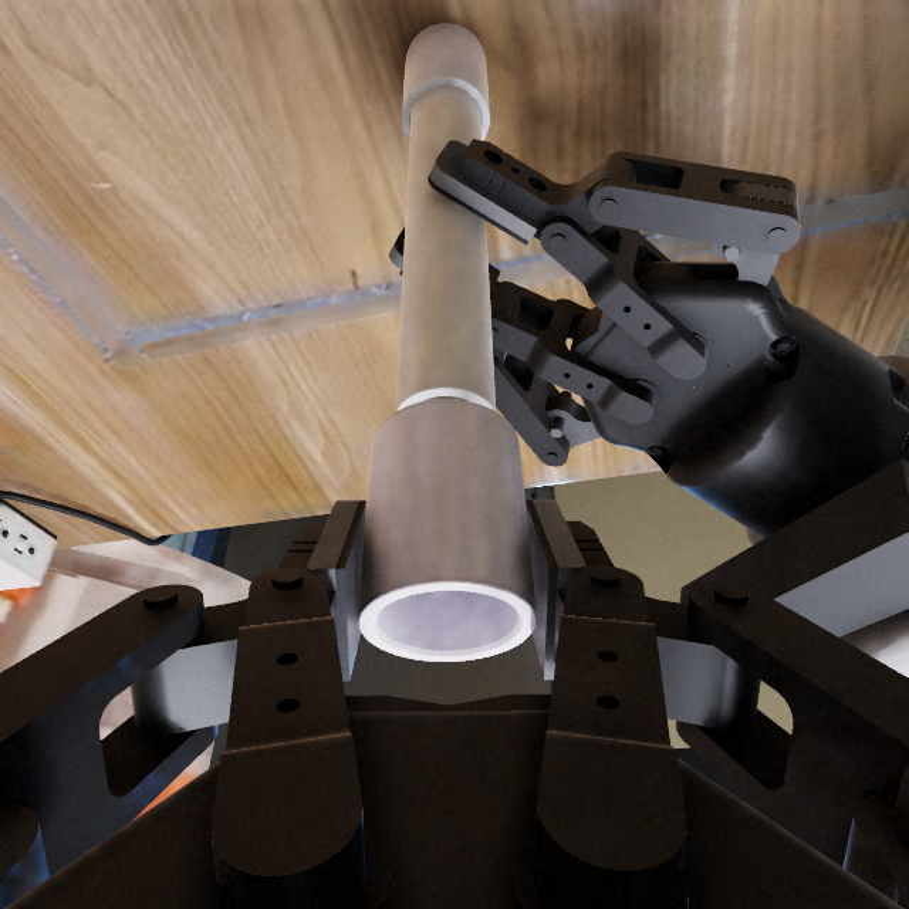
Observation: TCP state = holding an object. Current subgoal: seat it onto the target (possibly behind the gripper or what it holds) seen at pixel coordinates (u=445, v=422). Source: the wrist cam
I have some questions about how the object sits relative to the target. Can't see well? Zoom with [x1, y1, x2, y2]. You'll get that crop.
[180, 290, 670, 780]
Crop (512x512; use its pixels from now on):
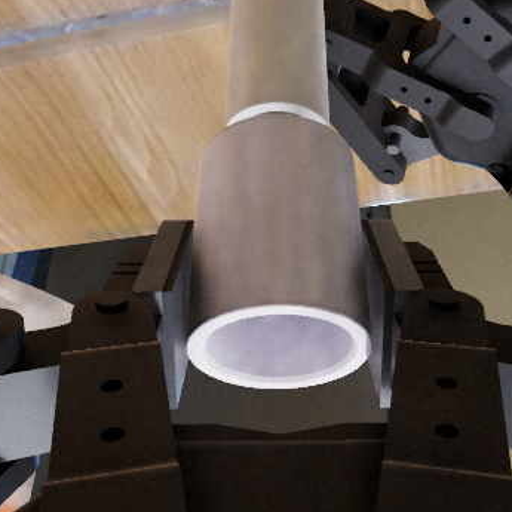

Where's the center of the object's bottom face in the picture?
[276, 166]

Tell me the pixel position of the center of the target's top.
[277, 138]

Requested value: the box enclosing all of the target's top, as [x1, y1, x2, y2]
[223, 104, 329, 169]

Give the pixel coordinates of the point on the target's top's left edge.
[223, 138]

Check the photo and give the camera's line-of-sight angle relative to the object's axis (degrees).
51°

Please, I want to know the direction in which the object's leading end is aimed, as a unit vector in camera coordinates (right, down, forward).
[-0.02, -0.78, 0.63]

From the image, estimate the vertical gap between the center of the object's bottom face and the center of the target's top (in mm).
21 mm

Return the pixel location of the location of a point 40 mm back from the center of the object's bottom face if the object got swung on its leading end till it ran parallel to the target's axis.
[275, 338]

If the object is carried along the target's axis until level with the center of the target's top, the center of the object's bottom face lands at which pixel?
[276, 95]

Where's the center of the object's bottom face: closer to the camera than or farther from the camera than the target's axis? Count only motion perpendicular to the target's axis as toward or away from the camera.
Closer

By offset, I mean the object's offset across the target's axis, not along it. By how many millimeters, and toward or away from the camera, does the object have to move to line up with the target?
16 mm away from the camera.

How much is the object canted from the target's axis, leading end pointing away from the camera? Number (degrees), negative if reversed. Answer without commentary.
3

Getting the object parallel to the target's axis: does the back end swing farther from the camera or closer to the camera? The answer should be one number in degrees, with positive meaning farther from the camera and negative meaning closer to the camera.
3

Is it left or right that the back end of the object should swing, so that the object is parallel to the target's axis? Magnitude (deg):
Left, 1°
